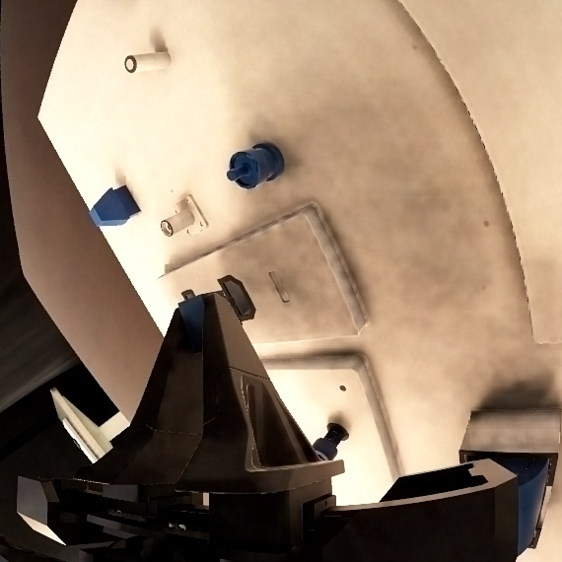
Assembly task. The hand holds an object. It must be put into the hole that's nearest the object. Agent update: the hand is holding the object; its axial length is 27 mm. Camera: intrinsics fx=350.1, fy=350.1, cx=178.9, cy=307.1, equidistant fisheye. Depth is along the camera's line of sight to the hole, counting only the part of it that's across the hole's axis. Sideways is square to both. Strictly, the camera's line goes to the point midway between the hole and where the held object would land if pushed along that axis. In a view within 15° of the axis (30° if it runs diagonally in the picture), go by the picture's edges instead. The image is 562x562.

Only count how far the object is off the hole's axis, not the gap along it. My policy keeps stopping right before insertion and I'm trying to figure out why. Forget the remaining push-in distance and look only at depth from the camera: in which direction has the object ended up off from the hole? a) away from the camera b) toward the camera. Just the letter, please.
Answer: b
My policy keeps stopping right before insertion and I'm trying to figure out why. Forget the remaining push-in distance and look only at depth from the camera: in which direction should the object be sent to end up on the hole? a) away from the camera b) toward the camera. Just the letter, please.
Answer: a
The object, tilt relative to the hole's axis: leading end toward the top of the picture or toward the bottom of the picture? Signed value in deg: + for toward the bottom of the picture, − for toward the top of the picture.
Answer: +11
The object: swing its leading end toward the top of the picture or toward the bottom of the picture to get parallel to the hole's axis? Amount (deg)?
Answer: 11° up
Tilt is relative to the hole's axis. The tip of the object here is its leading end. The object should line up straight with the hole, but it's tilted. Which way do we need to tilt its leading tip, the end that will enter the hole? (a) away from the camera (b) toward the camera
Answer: b
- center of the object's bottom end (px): (231,313)
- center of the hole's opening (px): (238,298)
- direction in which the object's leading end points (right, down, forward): [0.60, -0.14, 0.78]
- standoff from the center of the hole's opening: 9.6 mm
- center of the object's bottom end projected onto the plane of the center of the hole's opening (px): (244,303)
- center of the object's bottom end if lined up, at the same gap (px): (224,308)
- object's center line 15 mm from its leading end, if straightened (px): (208,331)
